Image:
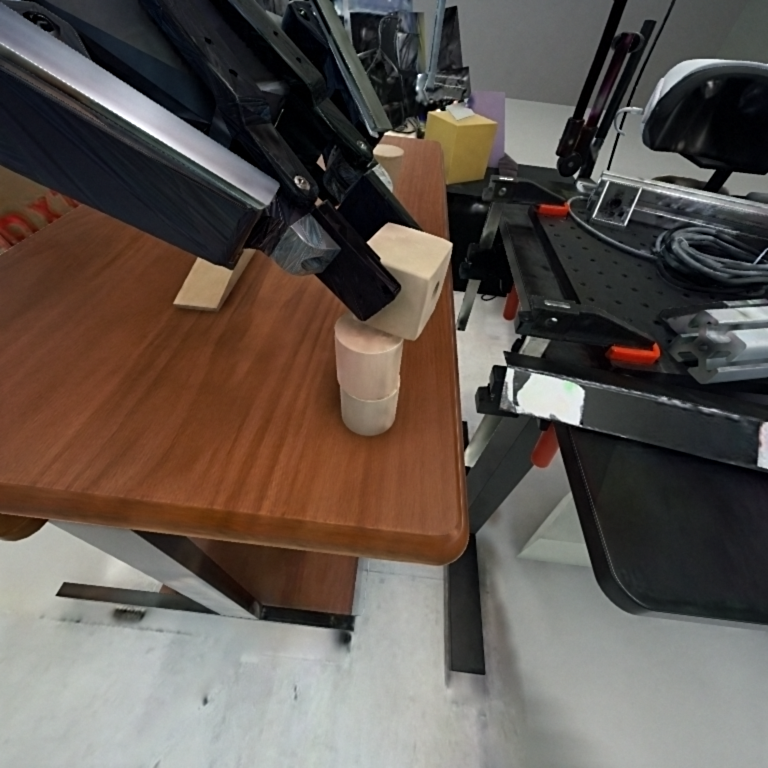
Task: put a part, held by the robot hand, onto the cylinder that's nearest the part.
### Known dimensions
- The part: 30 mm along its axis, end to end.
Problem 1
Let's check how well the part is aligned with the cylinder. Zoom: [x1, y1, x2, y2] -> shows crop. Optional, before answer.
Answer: [250, 190, 470, 410]
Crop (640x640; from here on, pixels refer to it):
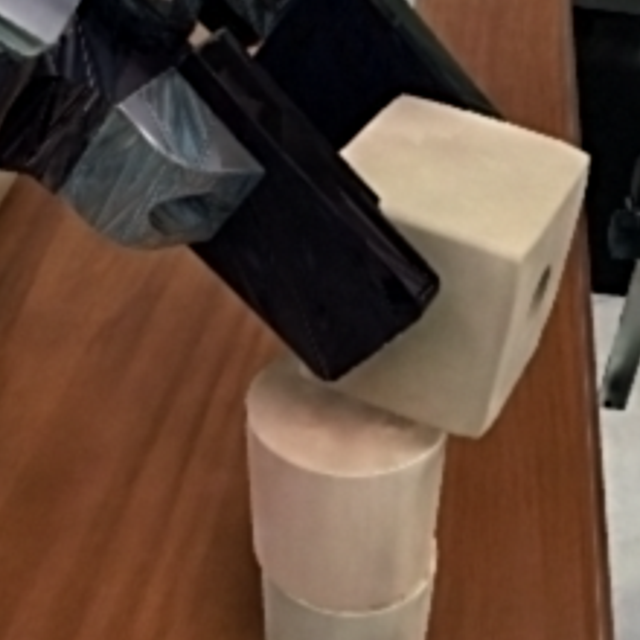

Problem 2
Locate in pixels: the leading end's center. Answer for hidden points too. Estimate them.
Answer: (426, 355)

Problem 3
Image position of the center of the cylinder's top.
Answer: (348, 403)

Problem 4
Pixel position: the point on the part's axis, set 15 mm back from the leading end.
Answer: (441, 267)

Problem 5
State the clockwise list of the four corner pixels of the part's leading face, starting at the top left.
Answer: (380, 275), (545, 333), (478, 449), (295, 380)

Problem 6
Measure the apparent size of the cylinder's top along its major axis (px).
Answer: 205

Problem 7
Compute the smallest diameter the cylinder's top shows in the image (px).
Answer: 132

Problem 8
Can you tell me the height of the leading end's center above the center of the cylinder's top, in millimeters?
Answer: 2.1

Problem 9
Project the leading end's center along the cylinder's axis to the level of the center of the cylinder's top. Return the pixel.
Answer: (424, 366)

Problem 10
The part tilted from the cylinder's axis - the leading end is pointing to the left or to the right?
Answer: left

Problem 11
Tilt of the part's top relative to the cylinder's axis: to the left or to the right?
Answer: right

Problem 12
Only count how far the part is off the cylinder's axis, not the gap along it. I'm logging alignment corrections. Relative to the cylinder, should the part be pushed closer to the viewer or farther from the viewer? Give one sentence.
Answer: It should be pushed closer to the viewer.
